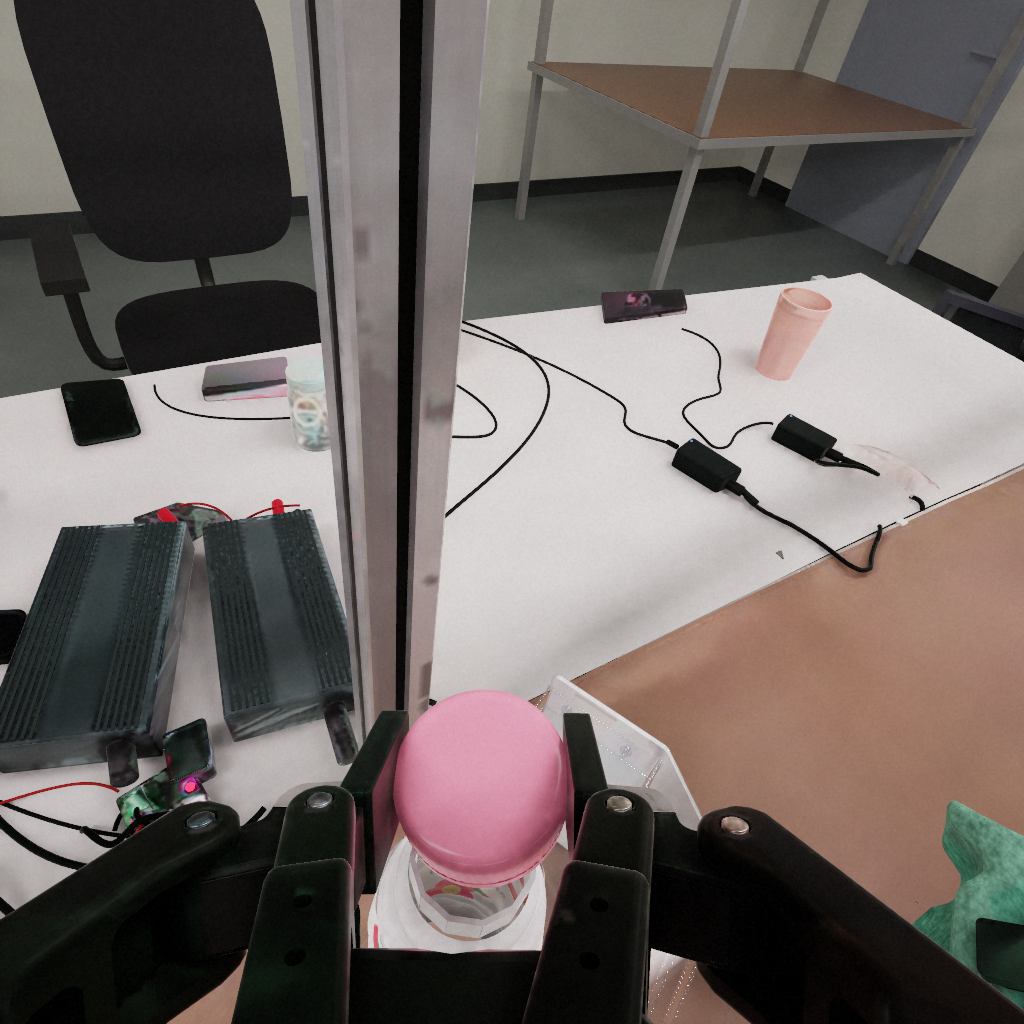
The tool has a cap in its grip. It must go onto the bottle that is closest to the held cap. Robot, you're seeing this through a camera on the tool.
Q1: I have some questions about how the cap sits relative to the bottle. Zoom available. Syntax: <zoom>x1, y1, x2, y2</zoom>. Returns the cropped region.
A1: <zoom>330, 660, 680, 1010</zoom>
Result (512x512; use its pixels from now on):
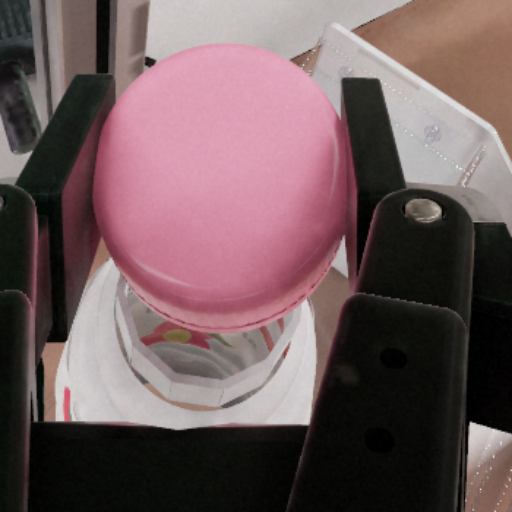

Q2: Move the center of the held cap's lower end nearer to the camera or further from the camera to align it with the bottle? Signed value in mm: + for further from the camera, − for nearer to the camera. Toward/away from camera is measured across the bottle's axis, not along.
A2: -4.1

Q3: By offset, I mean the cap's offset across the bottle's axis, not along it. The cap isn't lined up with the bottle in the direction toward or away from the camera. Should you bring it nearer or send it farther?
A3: Nearer

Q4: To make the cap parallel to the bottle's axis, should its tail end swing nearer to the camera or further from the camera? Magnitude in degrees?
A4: further, 7°

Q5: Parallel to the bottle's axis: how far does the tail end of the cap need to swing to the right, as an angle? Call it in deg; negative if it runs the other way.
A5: 7

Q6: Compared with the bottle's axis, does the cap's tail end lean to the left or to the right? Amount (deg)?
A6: left, 7°

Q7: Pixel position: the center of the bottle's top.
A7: (212, 280)

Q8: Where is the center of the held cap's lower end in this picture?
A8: (225, 193)

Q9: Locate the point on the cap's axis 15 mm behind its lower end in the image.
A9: (221, 163)

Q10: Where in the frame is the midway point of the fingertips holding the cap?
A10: (229, 128)

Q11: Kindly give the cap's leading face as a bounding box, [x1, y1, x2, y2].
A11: [103, 75, 347, 333]

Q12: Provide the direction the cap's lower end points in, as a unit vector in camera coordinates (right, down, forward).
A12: [0.01, 0.64, 0.77]

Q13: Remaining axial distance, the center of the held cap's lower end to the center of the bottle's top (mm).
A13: 29.2 mm

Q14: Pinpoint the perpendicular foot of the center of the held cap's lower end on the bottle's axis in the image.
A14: (227, 220)

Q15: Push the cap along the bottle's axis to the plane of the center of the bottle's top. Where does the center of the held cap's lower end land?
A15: (211, 254)
